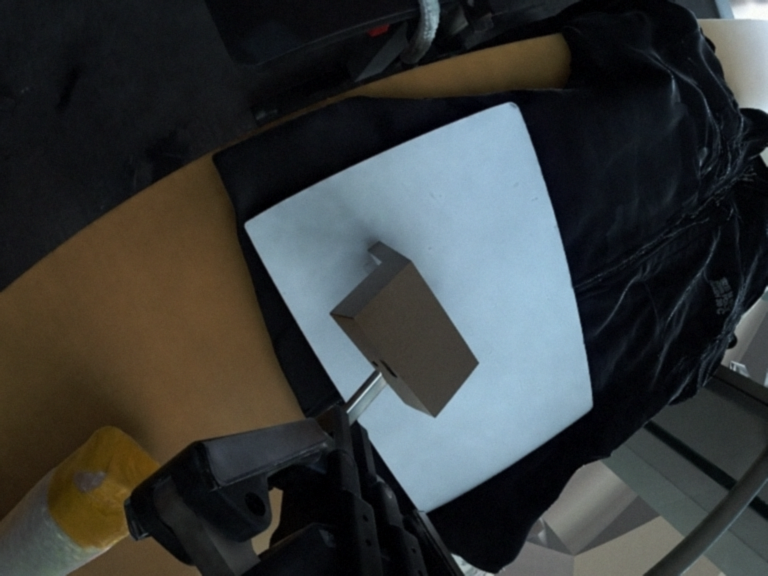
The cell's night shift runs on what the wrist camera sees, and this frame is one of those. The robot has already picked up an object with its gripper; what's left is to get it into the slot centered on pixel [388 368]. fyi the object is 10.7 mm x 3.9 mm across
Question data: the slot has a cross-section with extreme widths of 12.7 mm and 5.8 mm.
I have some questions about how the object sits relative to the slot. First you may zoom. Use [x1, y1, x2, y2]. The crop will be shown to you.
[330, 330, 440, 440]
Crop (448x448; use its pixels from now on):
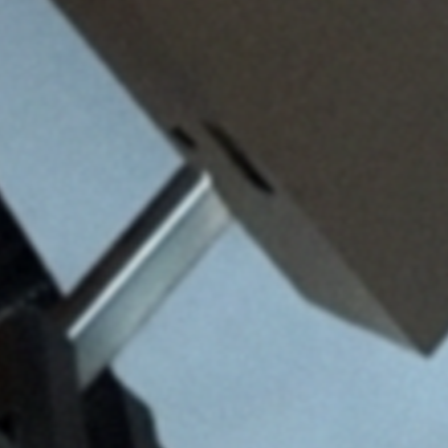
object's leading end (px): x=212, y=187
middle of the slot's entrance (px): x=237, y=157
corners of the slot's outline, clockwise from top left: x=196, y=118, x=221, y=126, x=279, y=197, x=253, y=186
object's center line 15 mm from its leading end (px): x=129, y=282
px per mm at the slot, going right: 8.3
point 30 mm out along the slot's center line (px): x=68, y=340
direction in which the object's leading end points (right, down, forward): [0.63, -0.67, 0.39]
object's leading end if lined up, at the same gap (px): x=205, y=192
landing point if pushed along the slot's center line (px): x=245, y=151
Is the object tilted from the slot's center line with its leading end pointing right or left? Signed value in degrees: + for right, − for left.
-2
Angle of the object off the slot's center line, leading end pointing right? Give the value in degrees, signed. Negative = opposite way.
-2
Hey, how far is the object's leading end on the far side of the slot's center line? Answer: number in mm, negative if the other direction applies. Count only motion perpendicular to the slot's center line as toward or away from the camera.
-5
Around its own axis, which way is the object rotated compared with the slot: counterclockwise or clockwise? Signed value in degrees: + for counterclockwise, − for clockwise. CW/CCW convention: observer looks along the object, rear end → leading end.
-21
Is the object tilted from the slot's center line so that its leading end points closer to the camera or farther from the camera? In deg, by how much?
0°
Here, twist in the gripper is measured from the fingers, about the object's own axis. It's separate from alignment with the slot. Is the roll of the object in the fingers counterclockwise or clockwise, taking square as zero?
clockwise
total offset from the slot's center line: 5 mm
